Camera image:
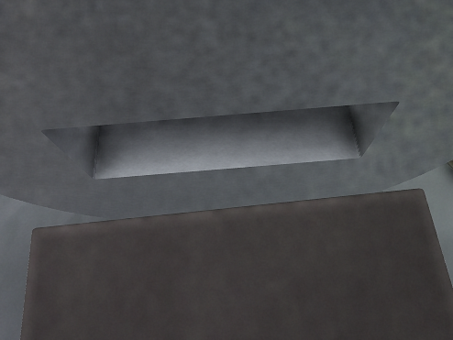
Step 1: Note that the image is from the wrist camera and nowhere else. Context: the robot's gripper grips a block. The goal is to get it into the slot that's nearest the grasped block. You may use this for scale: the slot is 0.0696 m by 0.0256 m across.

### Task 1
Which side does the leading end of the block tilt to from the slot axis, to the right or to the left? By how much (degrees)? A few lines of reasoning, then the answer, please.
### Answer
Leading end at (230, 220)
20 mm back along its center line: (240, 326)
If it were straight, that would be at (238, 327)
The difference has a component of 2.3 px to the right
At about 5.39 px/mm, that's 2.3 / 5.39 = 0.4 mm
Its tail end leans asin(0.4 / 20) = 1° that way, so its leading end points to the left
=> 1 degree left
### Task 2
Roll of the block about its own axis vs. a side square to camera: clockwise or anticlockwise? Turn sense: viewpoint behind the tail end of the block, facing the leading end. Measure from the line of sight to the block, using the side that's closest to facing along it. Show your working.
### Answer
Across its leading end, its midline runs from (65, 237) to (396, 203)
Square to the camera, that would run from (62, 237) to (394, 205)
So it's rolled about 2° anticlockwise
=> Anticlockwise
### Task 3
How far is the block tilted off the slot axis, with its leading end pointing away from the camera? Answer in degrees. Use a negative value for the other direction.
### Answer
-4
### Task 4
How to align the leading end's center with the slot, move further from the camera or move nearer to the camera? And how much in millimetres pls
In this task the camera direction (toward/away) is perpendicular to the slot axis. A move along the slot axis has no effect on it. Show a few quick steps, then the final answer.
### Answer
Leading end at (230, 220), slot at (224, 146)
Gap along the axis ≈ 17.1 mm
Pushed straight in, it lands at (225, 147)
Its miss has a component of 1.6 px further from the camera
Scale that way ≈ 2.02 px/mm
Offset = 1.6 / 2.02 = 0.8 mm
=> 0.8 mm nearer
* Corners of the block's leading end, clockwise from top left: (30, 227), (424, 186), (376, 216), (91, 245)
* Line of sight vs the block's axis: 79 degrees
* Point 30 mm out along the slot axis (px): (233, 285)
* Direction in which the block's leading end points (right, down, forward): [-0.09, -0.93, 0.35]
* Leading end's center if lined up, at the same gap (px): (229, 220)
